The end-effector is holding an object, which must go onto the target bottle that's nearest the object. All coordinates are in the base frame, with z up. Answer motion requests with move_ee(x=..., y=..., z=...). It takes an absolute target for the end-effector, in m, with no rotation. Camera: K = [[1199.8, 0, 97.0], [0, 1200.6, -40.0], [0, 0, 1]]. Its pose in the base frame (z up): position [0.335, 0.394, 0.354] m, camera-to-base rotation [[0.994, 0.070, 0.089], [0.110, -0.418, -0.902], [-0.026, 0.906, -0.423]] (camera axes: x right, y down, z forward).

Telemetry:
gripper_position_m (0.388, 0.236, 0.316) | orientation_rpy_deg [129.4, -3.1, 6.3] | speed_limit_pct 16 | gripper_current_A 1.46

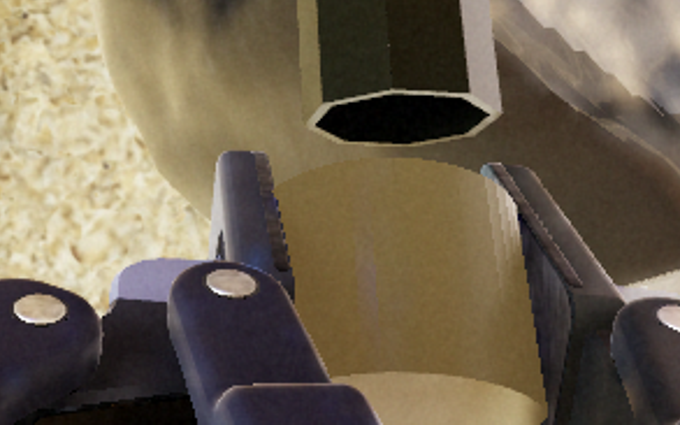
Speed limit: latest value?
16%

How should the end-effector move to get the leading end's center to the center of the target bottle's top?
move_ee(x=0.394, y=0.228, z=0.300)

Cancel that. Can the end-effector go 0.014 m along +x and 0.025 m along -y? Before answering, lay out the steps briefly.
Now at (0.388, 0.236, 0.316)
Move by (0.014, -0.025, 0.000)
x: 0.388 + 0.014 = 0.402
y: 0.236 - 0.025 = 0.211
z: 0.316 + 0.000 = 0.316
Final answer: move_ee(x=0.402, y=0.211, z=0.316)
